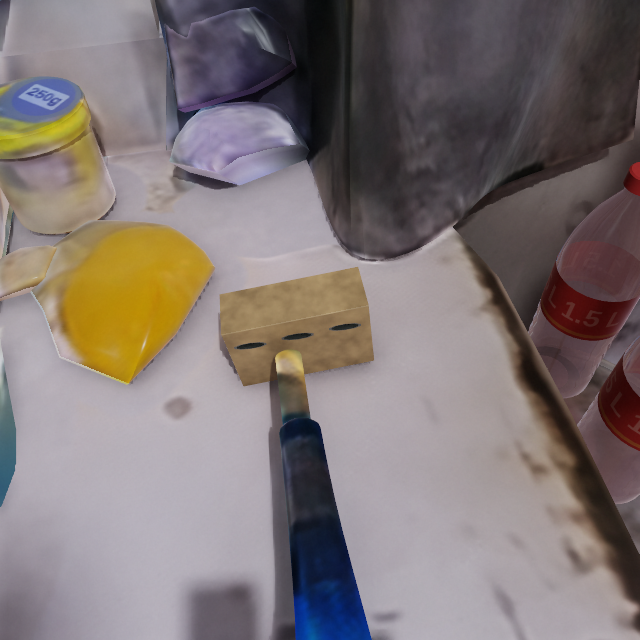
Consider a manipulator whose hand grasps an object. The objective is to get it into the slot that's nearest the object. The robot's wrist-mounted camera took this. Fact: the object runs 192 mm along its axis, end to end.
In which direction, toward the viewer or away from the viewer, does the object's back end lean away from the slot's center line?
Toward
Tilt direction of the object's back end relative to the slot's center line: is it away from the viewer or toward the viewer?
Toward
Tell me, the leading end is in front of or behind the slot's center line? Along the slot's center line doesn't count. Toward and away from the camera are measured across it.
Behind
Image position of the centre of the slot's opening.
(297, 336)
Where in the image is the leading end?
(287, 349)
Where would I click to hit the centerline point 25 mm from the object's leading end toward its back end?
(292, 385)
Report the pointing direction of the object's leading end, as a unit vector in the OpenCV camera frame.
[-0.13, -0.63, 0.76]
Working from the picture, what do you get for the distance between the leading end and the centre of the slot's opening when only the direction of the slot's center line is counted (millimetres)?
6.0
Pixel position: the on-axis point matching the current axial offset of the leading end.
(299, 345)
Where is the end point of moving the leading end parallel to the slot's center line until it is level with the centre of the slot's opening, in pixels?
(286, 340)
